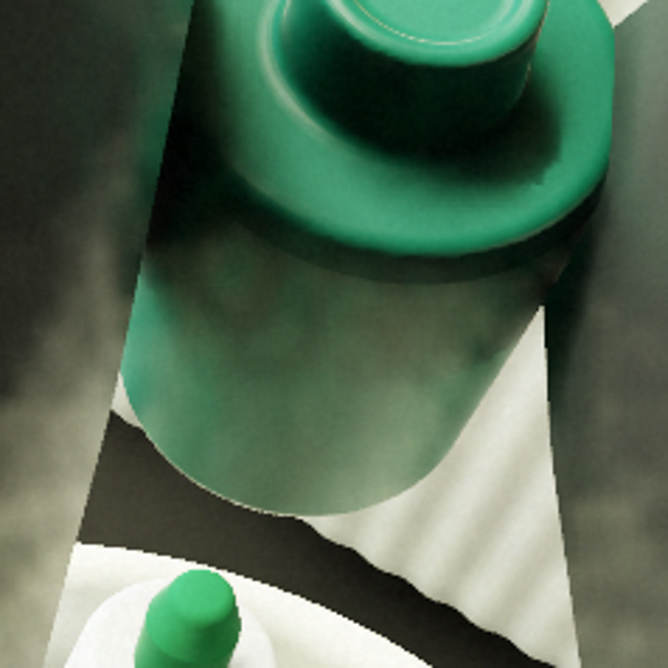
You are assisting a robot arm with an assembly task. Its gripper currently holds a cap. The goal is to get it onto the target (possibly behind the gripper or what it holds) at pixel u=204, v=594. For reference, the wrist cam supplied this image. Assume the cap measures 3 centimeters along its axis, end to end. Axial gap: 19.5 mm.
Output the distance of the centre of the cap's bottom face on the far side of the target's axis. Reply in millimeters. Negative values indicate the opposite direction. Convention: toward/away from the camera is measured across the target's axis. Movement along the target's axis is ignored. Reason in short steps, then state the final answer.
Leading end at [297, 363], target at [204, 594]
Gap along the axis ≈ 19.5 mm
Pushed straight on, it lands at [219, 548]
Its miss has a component of 48.2 px away from the camera
Scale that way ≈ 16.88 px/mm
Offset = 48.2 / 16.88 = 2.9 mm
So: 2.9
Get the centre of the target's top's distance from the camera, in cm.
13.7 cm
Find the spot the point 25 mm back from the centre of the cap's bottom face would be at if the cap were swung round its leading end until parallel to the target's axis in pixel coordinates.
[430, 43]
